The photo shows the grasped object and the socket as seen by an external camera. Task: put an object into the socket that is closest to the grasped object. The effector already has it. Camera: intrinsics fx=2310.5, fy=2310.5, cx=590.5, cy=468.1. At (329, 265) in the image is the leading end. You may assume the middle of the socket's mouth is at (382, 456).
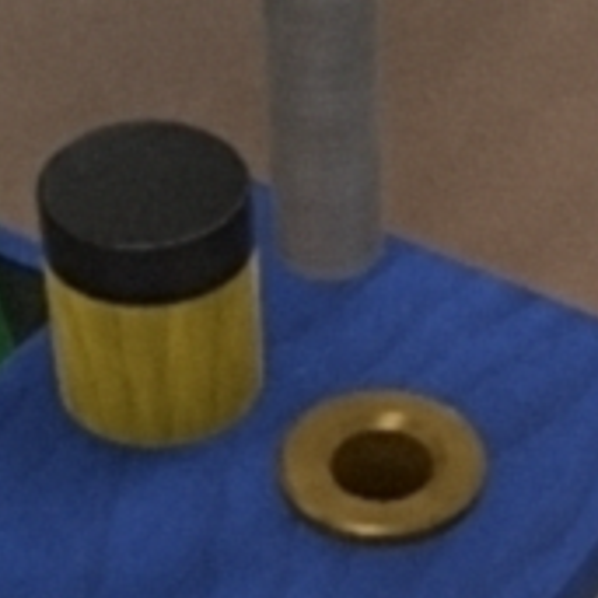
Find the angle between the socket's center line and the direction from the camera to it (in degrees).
46
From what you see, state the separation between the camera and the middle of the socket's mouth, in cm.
18.9 cm
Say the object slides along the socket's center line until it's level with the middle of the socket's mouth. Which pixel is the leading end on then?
(333, 479)
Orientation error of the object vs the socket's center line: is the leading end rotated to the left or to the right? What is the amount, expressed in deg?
1° right
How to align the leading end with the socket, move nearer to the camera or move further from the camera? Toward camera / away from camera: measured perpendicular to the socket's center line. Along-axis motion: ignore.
Further
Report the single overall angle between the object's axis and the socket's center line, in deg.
1
